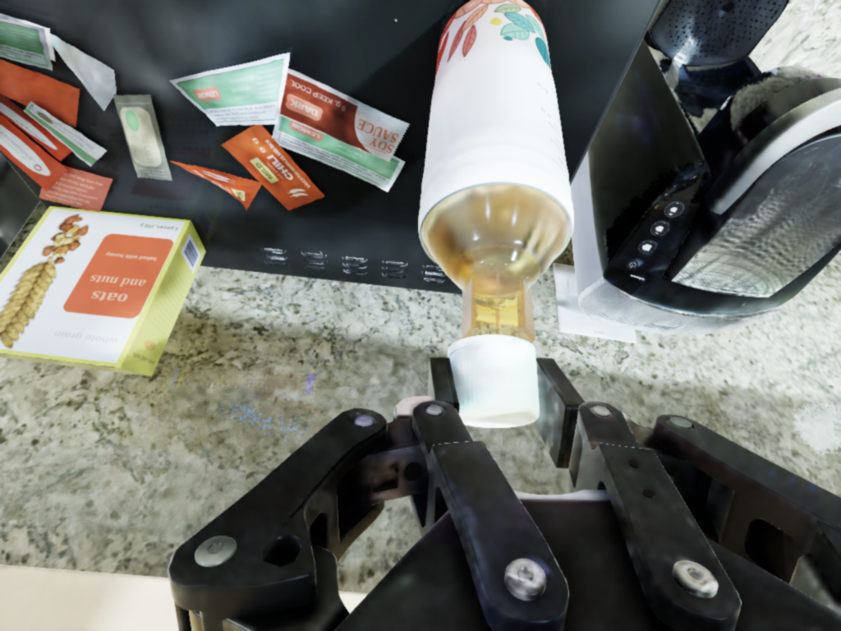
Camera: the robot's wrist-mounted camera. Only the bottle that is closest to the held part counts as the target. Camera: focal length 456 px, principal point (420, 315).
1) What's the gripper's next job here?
Swing the held part's back end 5.4 deg towards the camera, pivoting on its leading end. Move the held part 3 mm right. Then push it straight on.
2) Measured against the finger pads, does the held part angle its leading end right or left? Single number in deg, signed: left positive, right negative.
-2.6
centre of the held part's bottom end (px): (490, 351)
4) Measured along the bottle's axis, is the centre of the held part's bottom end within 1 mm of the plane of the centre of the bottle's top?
no
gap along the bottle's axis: 5 mm
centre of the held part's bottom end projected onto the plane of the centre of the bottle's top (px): (490, 340)
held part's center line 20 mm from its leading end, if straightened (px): (491, 403)
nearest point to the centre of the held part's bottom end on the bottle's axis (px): (498, 351)
